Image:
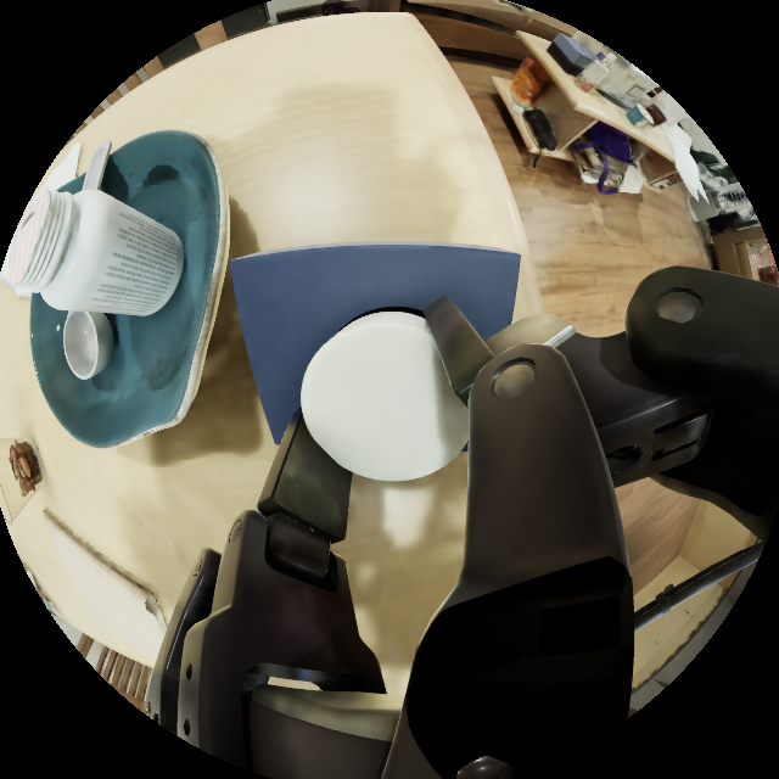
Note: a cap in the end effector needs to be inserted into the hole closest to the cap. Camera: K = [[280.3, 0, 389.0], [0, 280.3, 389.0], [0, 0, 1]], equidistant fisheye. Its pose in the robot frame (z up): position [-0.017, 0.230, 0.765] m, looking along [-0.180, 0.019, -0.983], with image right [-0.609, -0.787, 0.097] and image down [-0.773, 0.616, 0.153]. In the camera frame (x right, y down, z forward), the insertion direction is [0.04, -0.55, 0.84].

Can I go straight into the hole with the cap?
Not yet. Swing the cap's back end 4 degrees right and 9 degrees farther from the camera, pivoting on its leading end. Move the cap 0.9 mm right. Then push it straight in.
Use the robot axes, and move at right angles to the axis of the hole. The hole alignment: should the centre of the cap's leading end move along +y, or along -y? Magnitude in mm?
-y, 0.6 mm
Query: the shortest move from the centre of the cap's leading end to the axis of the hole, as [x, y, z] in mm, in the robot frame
[-0.8, -0.6, 0.0]
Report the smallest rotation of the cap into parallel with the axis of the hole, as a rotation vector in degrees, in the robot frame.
[-3, -9, 3]
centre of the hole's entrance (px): (396, 377)
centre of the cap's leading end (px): (392, 386)
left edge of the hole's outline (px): (325, 373)
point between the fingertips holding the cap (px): (385, 379)
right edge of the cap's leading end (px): (467, 393)
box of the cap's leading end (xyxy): [320, 311, 468, 448]
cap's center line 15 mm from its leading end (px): (386, 410)
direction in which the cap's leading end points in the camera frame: [0.11, -0.40, 0.91]
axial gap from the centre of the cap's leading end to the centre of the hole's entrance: 6.1 mm
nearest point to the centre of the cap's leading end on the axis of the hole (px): (395, 387)
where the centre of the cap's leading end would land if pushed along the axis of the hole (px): (393, 376)
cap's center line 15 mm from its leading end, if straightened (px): (390, 419)
